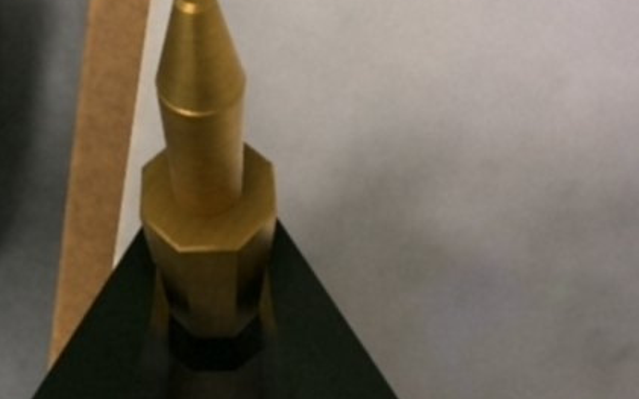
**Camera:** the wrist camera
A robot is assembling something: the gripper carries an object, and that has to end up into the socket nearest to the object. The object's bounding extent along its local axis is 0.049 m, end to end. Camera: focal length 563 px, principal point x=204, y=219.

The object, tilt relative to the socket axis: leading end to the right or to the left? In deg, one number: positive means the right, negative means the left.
1

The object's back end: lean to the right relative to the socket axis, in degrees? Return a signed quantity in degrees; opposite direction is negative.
-1

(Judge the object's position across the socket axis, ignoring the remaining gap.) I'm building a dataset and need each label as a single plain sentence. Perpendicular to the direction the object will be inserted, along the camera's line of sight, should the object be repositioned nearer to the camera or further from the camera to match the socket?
It should be repositioned nearer to the camera.

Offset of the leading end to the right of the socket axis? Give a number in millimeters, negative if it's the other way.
0

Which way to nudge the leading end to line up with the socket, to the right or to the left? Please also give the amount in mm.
0 mm

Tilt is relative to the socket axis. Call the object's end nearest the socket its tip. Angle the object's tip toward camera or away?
toward

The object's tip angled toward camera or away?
away

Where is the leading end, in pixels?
x=214, y=293

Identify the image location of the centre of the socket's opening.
x=213, y=331

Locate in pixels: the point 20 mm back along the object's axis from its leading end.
x=210, y=227

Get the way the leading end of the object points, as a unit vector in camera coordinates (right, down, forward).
[0.04, 0.45, 0.89]

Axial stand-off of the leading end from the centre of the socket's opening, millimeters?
4 mm

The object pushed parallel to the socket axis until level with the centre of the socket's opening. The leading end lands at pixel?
x=215, y=315
